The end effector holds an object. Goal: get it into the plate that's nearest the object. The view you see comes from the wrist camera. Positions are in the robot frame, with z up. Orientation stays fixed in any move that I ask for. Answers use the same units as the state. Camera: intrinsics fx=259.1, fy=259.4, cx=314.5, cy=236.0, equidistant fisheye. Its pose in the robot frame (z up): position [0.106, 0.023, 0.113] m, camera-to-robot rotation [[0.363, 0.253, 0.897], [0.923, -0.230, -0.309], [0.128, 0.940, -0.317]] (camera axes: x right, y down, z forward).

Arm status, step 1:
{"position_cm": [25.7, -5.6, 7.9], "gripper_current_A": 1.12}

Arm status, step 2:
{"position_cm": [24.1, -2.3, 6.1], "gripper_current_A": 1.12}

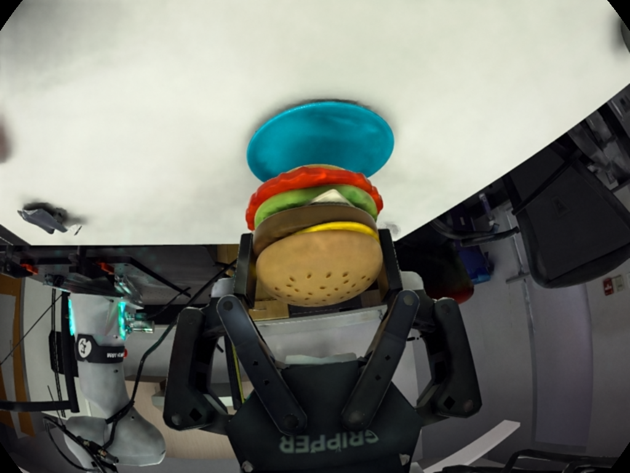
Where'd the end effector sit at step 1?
[25.7, -5.6, 7.9]
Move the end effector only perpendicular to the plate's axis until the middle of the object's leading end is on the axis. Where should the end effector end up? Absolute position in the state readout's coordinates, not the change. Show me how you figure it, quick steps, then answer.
Now at [24.1, -2.3, 6.1]
Move by [0.3, 0.9, 0.0]
x: 24.1 + 0.3 = 24.4
y: -2.3 + 0.9 = -1.4
z: 6.1 + 0.0 = 6.1
Answer: [24.4, -1.4, 6.1]
